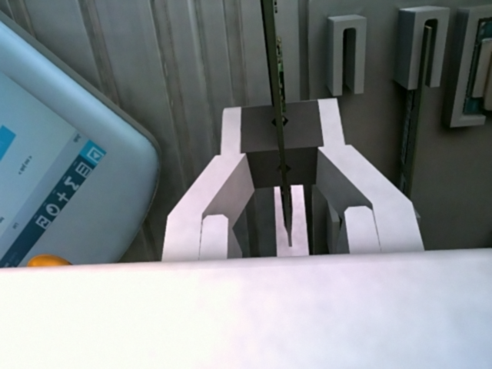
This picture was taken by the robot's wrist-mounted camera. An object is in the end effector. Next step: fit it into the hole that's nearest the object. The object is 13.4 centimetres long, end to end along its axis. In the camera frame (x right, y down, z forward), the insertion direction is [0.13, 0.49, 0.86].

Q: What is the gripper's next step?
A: Shift the object 12.4 mm away from the viewer. Then push it straight in.
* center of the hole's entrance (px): (287, 200)
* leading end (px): (288, 213)
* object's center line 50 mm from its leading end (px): (283, 154)
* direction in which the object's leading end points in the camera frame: [0.14, 0.47, 0.87]
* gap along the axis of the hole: 11.1 mm
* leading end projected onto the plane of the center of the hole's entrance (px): (289, 223)
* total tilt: 2 deg
